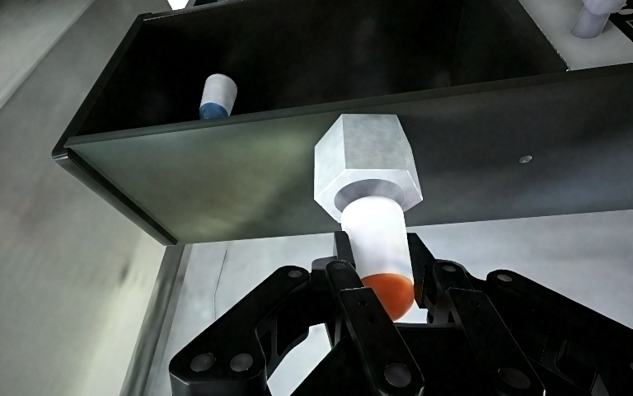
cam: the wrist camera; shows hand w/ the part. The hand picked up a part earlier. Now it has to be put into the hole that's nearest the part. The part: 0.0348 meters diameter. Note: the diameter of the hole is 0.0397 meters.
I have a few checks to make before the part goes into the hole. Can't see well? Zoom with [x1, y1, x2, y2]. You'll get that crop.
[280, 140, 470, 330]
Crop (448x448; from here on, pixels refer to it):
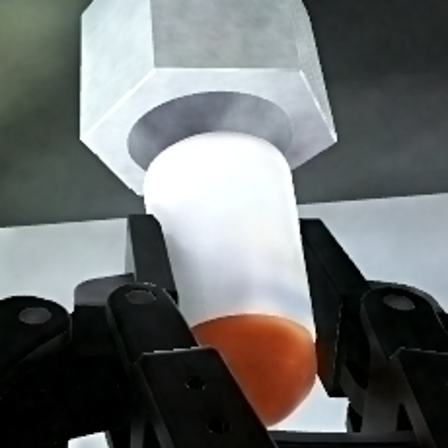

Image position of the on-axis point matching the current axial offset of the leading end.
(211, 163)

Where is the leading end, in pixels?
(214, 174)

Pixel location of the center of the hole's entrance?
(209, 141)

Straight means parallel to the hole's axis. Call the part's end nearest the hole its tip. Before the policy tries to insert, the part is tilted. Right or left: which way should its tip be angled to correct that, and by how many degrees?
Right, 1.6 degrees

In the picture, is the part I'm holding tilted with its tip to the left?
Yes

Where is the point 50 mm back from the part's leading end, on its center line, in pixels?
(244, 370)

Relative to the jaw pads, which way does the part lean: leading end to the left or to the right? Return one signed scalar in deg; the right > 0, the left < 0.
-0.4

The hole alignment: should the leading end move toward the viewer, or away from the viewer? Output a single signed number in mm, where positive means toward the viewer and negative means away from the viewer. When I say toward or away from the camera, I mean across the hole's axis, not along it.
+5.0

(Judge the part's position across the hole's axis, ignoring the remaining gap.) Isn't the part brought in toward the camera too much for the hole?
No

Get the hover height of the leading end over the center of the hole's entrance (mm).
6.3 mm

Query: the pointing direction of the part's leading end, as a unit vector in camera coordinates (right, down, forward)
[0.00, -0.74, 0.68]

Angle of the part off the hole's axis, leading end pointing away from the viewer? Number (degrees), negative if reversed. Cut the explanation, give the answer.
+8.0

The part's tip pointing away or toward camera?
away

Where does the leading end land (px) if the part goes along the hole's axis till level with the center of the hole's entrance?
(212, 152)
